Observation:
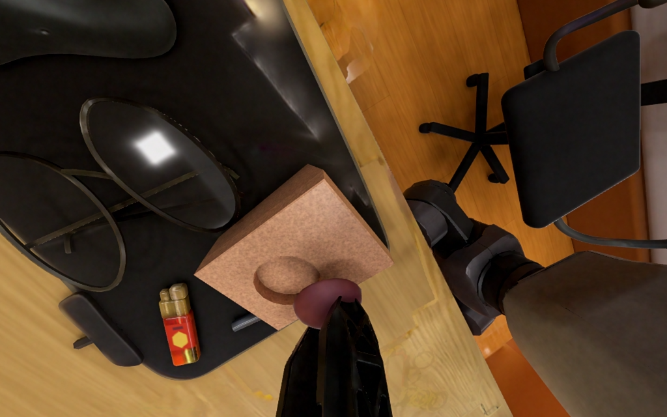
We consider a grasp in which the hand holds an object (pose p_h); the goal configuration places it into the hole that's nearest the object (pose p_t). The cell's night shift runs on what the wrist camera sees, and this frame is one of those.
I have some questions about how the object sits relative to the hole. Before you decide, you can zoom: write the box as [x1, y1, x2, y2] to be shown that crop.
[240, 137, 520, 417]
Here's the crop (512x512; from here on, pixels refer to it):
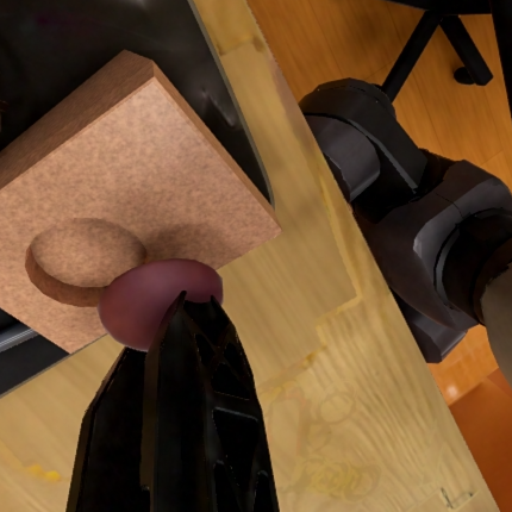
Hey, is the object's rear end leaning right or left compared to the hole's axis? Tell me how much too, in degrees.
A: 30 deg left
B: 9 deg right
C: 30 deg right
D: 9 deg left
B
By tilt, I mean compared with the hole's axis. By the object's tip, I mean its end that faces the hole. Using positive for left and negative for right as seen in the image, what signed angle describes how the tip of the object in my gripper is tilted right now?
9°
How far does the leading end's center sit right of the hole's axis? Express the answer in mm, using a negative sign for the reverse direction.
25
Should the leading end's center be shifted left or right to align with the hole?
Left
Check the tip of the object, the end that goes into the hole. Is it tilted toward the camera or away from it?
Toward the camera
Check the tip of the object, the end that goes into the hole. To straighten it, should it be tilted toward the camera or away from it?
Away from it
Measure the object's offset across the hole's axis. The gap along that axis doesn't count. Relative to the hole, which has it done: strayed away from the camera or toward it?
toward
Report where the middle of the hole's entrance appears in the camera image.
[87, 265]
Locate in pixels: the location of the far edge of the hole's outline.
[88, 307]
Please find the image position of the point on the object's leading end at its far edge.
[153, 320]
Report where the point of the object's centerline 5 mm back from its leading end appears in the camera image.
[163, 306]
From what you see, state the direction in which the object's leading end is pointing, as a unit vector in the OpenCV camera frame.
[-0.20, -0.65, 0.73]
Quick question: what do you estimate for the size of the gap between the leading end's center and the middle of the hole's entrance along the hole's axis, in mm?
20
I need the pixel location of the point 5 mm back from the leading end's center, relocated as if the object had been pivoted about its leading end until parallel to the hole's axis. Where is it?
[160, 304]
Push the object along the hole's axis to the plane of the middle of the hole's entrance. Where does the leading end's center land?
[157, 245]
